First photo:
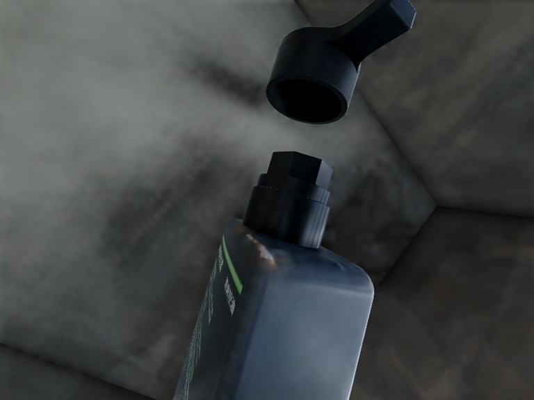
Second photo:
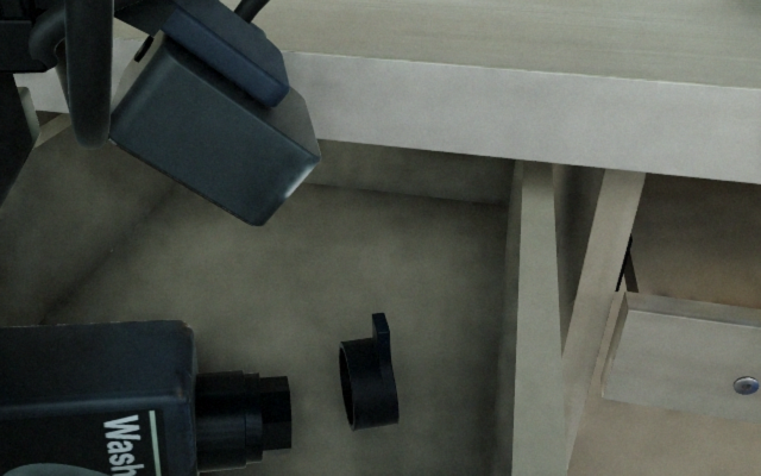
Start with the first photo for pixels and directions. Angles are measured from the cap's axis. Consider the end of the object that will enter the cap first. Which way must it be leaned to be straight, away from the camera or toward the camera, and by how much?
Toward the camera, 5.4°
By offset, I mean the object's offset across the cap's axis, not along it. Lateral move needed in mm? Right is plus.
-5 mm
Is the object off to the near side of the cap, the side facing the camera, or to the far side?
far
